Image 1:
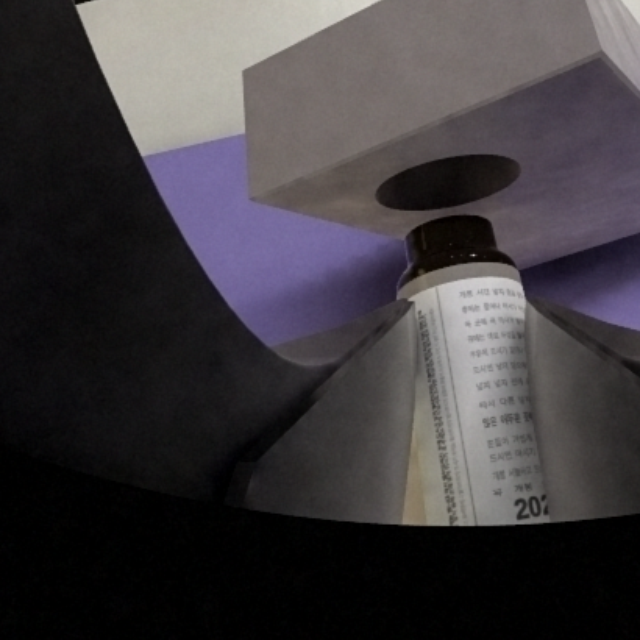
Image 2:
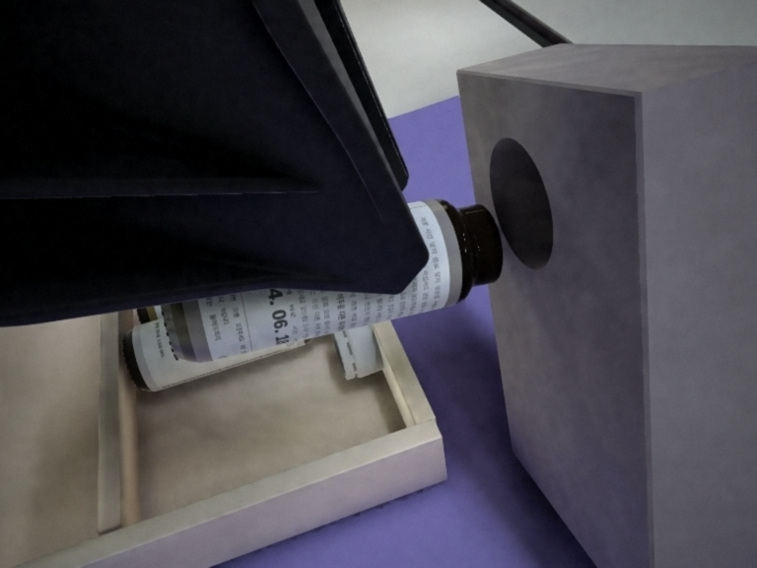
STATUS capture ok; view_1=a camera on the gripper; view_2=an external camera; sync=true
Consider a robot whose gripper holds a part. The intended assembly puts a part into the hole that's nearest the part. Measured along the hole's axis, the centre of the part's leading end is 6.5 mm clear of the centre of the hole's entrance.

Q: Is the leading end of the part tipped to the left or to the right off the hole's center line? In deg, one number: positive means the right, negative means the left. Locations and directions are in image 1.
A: 0

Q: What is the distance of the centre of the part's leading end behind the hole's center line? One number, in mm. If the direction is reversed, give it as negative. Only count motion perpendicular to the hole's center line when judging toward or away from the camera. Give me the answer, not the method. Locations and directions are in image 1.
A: 11.5

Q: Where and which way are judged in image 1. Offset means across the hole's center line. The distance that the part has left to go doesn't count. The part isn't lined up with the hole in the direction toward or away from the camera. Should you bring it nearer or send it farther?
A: Nearer

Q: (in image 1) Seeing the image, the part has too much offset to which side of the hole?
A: The left

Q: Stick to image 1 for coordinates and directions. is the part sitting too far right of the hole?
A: no

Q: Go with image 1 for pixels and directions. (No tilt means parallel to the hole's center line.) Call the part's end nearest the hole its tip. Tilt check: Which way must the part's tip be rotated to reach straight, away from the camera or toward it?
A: The tip must be rotated 7° toward the camera.

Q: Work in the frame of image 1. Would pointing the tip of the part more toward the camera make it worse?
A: No

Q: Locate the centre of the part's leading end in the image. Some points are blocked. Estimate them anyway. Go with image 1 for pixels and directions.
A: (448, 234)

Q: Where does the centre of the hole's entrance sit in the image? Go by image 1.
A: (448, 184)

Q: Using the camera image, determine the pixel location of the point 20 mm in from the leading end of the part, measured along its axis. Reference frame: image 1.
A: (467, 335)

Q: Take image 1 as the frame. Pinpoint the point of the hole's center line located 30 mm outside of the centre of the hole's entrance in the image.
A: (480, 347)

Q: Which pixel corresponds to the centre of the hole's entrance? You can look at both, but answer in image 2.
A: (518, 204)

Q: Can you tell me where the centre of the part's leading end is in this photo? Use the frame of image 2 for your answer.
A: (483, 243)

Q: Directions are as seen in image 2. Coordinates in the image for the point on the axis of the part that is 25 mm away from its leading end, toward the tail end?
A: (379, 265)

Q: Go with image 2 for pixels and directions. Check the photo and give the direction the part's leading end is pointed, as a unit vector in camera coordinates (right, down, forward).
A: [0.95, -0.20, 0.24]

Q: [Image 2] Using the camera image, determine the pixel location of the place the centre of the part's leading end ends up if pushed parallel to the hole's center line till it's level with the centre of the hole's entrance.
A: (509, 236)

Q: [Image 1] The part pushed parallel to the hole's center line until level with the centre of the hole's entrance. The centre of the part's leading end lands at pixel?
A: (442, 204)
